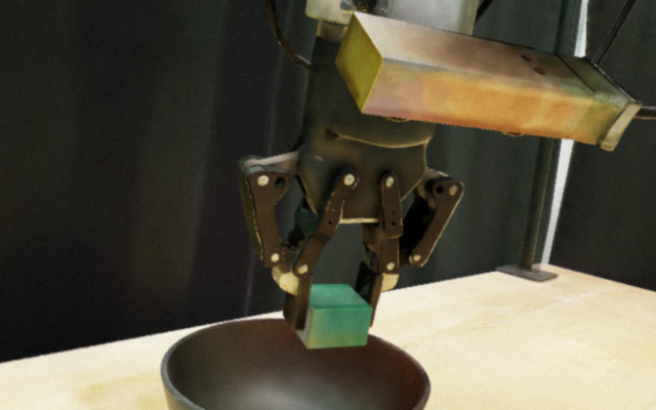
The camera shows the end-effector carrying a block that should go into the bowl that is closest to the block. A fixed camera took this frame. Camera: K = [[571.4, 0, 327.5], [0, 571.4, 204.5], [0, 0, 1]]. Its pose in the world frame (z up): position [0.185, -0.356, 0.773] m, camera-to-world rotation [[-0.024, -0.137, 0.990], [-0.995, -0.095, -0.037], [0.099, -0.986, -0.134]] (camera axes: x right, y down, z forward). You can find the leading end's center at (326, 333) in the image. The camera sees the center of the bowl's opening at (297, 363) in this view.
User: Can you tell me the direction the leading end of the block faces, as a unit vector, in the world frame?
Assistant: [0.10, 0.05, -0.99]
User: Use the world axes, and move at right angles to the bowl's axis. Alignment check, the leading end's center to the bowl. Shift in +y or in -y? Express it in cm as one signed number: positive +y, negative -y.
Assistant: +1.59
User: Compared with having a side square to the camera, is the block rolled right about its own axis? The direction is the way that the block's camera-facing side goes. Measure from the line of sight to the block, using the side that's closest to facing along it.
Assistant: Yes
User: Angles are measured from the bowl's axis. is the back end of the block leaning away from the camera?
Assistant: no
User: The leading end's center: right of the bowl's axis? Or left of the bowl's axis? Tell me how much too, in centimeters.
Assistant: Right, 1.59 cm
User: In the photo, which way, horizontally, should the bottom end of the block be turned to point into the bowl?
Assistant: Right
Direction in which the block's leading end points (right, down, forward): [-0.15, 0.96, 0.23]
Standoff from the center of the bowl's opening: 2.23 cm
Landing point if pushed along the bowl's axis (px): (322, 367)
